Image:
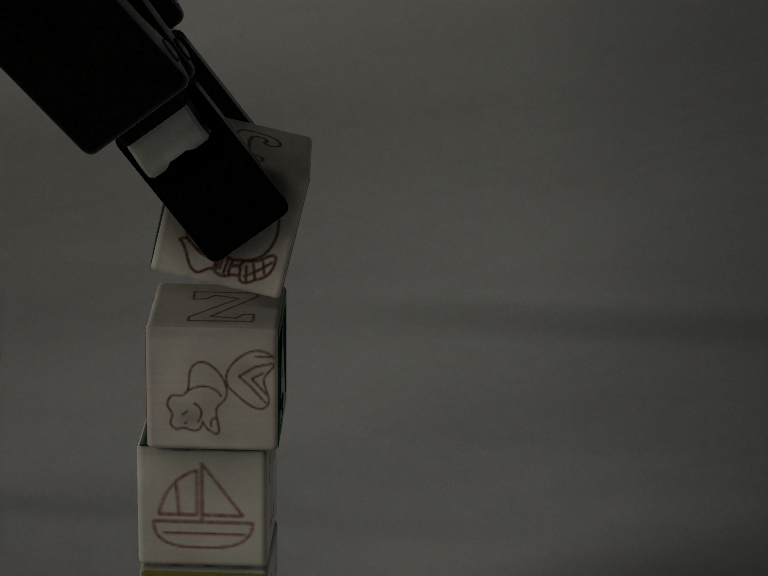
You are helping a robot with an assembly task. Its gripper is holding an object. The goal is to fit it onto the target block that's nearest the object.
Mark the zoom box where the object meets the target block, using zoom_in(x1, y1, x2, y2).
zoom_in(50, 110, 370, 430)
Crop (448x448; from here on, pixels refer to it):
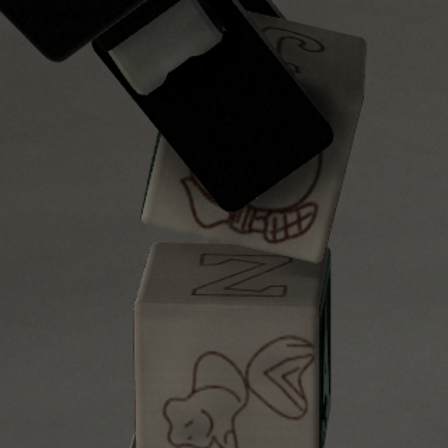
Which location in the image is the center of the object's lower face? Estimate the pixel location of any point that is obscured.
[234, 214]
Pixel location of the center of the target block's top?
[233, 273]
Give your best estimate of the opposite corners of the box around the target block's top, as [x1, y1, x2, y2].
[131, 239, 331, 308]
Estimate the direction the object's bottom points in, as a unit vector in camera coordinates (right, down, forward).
[-0.24, 0.91, 0.33]
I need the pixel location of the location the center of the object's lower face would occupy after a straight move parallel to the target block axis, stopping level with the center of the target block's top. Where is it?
[235, 273]
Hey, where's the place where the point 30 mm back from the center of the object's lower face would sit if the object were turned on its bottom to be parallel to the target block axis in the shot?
[233, 40]
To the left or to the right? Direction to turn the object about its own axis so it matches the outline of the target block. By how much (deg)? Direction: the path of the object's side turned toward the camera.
Left, 2.2 degrees
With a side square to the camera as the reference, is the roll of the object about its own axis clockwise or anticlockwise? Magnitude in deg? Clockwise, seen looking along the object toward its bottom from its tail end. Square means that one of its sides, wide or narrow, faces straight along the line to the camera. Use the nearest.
Anticlockwise, 2.0 degrees
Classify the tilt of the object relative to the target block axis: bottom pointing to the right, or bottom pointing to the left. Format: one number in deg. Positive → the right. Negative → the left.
-13.1
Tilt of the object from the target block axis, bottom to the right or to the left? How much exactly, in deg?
Left, 13.1 degrees
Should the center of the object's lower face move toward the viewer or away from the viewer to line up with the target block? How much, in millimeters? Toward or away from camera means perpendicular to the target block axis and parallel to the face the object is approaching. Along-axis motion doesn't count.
Away, 0.4 mm
